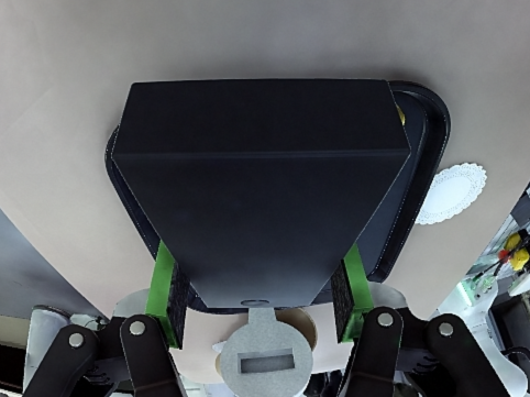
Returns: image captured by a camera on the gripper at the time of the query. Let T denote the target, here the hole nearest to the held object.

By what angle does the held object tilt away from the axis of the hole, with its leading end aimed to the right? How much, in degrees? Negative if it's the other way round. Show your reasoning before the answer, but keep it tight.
Leading end at (258, 290)
50 mm back along its center line: (258, 266)
If it were straight, that would be at (249, 246)
The difference has a component of 8.8 px to the right
At about 2.22 px/mm, that's 8.8 / 2.22 = 4.0 mm
Its tail end leans asin(4.0 / 50) = 5° that way, so its leading end points to the left
So: -5
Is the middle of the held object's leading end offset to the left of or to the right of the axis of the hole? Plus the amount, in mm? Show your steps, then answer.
Leading end at (258, 290), hole at (266, 361)
Gap along the axis ≈ 207.7 mm
Pushed straight in, it lands at (273, 364)
Its miss has a component of 7.7 px to the right
Scale that way ≈ 0.93 px/mm
Offset = 7.7 / 0.93 = 8.3 mm
So: 8.3 mm right
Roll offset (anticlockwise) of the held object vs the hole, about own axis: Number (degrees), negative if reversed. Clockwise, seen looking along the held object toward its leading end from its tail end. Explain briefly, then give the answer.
Across its leading end, its midline runs from (207, 290) to (308, 289)
Matched to the hole, that would run from (207, 293) to (308, 285)
So it's rolled about 4° clockwise
So: -4
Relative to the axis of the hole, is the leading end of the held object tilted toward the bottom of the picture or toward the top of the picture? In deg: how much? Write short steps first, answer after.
Leading end at (258, 290)
50 mm back along its center line: (258, 266)
If it were straight, that would be at (249, 246)
The difference has a component of 18.6 px toward the bottom of the picture
At about 1.9 px/mm, that's 18.6 / 1.9 = 9.8 mm
Its tail end leans asin(9.8 / 50) = 11° that way, so its leading end points toward the top of the picture
So: 11° up
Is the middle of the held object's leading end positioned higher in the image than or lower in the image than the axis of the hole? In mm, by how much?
4.2 mm lower
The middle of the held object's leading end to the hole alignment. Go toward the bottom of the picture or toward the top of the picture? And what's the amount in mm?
4.2 mm up
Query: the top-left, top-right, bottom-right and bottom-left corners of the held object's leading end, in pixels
(208, 273), (307, 272), (309, 306), (206, 307)
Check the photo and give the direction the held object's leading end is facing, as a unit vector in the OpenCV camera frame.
[0.00, 0.61, 0.79]
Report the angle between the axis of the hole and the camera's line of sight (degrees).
13
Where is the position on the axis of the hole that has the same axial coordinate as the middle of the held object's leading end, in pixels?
(243, 284)
